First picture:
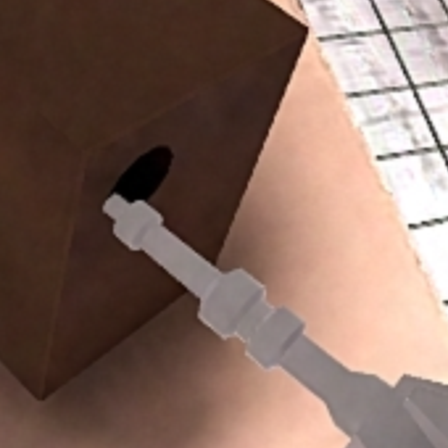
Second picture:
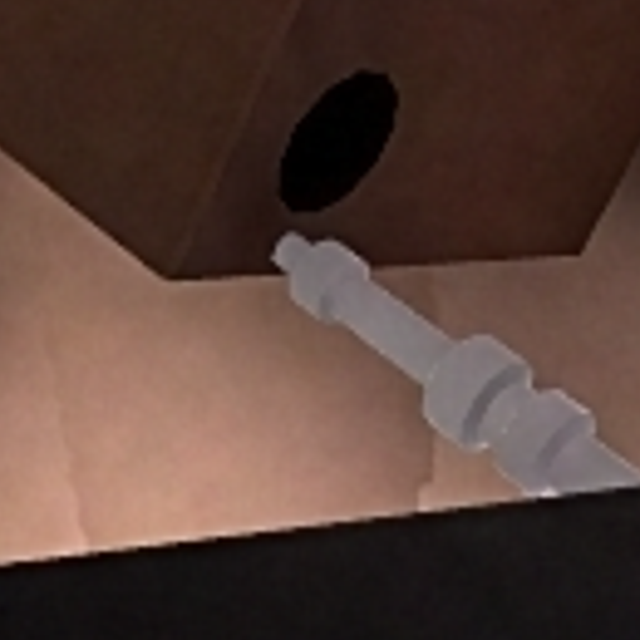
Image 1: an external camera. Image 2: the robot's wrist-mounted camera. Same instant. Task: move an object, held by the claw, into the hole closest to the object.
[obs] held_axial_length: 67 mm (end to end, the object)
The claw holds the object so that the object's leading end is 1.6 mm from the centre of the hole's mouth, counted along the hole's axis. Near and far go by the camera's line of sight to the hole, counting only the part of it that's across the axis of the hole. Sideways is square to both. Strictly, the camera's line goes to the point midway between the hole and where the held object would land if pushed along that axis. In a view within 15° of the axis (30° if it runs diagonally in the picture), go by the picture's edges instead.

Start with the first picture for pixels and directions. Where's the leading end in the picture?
(110, 202)
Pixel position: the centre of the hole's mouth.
(139, 183)
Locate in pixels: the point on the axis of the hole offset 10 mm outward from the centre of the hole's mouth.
(207, 242)
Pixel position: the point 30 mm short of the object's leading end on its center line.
(350, 397)
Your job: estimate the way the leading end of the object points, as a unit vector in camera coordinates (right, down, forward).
[-0.76, -0.55, 0.35]
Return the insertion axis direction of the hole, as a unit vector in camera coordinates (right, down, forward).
[-0.74, -0.57, 0.36]
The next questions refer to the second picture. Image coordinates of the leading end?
(286, 248)
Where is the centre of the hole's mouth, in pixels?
(339, 143)
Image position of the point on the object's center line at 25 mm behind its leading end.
(594, 480)
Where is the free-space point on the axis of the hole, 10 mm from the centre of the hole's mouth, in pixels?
(457, 230)
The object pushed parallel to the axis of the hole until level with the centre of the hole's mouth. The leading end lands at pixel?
(268, 234)
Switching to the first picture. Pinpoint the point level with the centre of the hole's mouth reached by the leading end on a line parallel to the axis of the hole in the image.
(100, 192)
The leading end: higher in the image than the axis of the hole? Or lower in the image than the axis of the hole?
Lower
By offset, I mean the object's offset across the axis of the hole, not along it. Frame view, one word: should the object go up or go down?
up
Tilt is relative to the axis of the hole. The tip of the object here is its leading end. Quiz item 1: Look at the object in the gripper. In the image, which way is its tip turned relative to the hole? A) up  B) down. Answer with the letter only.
B
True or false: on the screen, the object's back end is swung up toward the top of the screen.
True
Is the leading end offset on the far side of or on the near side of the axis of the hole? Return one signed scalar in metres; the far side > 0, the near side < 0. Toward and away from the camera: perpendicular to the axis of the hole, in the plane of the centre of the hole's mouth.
-0.0061
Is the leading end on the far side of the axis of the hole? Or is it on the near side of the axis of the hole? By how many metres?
Near side, 0.0061 m
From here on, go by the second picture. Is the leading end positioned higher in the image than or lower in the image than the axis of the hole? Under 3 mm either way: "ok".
Lower
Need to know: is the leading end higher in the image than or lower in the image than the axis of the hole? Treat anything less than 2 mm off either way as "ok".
Lower
